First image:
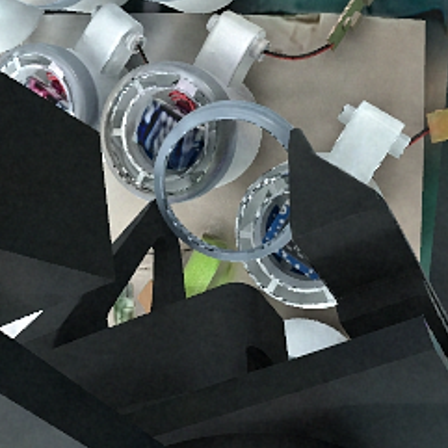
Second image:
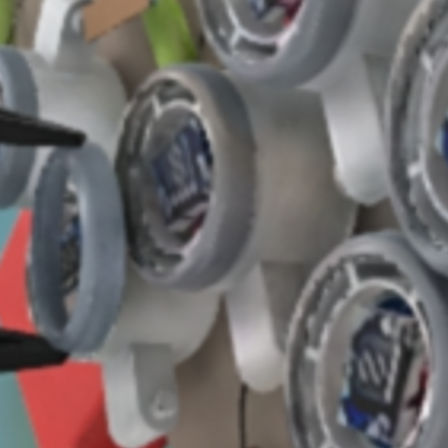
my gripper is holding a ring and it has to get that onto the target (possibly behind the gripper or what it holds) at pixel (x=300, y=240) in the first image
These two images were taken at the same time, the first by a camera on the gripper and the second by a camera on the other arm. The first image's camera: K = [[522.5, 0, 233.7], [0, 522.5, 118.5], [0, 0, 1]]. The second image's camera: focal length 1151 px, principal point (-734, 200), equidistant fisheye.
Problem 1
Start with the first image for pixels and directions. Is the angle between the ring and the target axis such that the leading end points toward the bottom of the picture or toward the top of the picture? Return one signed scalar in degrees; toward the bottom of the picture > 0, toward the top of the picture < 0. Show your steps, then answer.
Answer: Leading end at (234, 178)
10 mm back along its center line: (229, 186)
If it were straight, that would be at (225, 182)
The difference has a component of 3.5 px toward the bottom of the picture
At about 2.77 px/mm, that's 3.5 / 2.77 = 1.3 mm
Its tail end leans asin(1.3 / 10) = 7° that way, so its leading end points toward the top of the picture
So: -7

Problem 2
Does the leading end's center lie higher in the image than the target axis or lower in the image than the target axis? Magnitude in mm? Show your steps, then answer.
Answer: Leading end at (234, 178), target at (300, 240)
Gap along the axis ≈ 8.1 mm
Pushed straight on, it lands at (241, 175)
Its miss has a component of 60.4 px toward the top of the picture
Scale that way ≈ 2.58 px/mm
Offset = 60.4 / 2.58 = 23.4 mm
So: 23.4 mm higher

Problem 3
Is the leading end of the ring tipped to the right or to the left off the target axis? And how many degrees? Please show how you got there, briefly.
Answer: Leading end at (234, 178)
10 mm back along its center line: (229, 186)
If it were straight, that would be at (225, 182)
The difference has a component of 3.9 px to the right
At about 2.62 px/mm, that's 3.9 / 2.62 = 1.5 mm
Its tail end leans asin(1.5 / 10) = 9° that way, so its leading end points to the left
So: 9 degrees left

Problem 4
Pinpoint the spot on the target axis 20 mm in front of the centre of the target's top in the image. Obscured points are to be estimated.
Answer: (288, 255)

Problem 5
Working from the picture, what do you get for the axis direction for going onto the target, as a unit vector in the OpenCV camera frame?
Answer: [0.33, -0.03, 0.94]

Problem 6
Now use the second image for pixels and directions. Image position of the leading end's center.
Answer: (90, 247)

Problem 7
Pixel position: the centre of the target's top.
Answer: (60, 268)

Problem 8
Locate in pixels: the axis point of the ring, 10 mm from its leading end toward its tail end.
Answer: (59, 247)

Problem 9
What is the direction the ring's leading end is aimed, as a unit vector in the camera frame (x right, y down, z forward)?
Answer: [0.93, 0.00, -0.36]

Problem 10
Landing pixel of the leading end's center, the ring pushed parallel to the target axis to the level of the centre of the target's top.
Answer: (112, 248)

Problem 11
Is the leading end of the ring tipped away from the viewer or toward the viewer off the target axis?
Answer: Toward

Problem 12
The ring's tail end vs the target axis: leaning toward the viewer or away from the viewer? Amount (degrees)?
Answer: 11 degrees away
